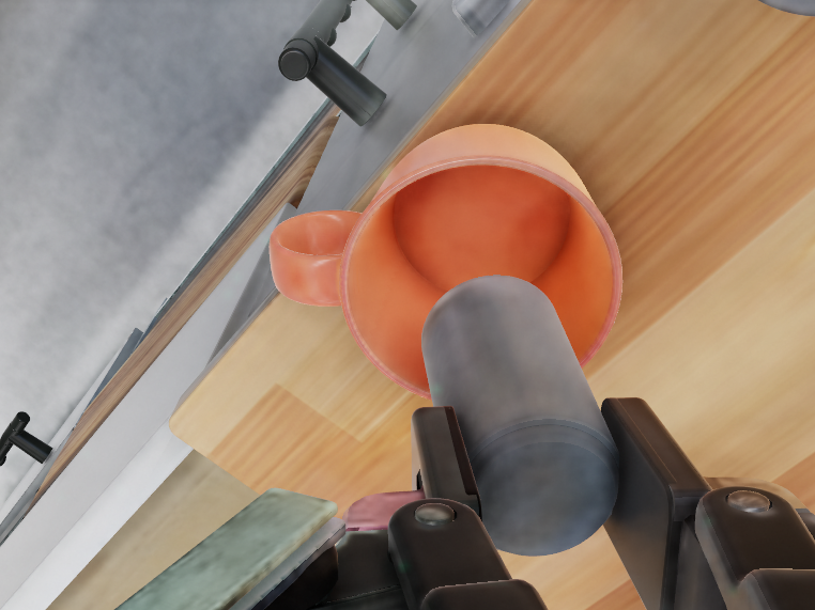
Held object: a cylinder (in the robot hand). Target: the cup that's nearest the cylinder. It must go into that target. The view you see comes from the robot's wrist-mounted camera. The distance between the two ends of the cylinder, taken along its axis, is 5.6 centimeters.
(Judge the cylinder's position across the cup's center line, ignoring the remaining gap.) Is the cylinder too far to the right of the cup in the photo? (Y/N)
Y
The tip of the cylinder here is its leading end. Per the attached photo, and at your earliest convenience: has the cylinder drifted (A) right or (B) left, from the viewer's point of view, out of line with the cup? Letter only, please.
A
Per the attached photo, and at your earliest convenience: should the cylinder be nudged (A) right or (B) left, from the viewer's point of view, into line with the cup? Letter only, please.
B
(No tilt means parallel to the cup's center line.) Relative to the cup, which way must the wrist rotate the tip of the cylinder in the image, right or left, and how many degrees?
Right, 9 degrees
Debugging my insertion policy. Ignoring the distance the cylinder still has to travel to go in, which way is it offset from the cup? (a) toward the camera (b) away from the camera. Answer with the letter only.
b
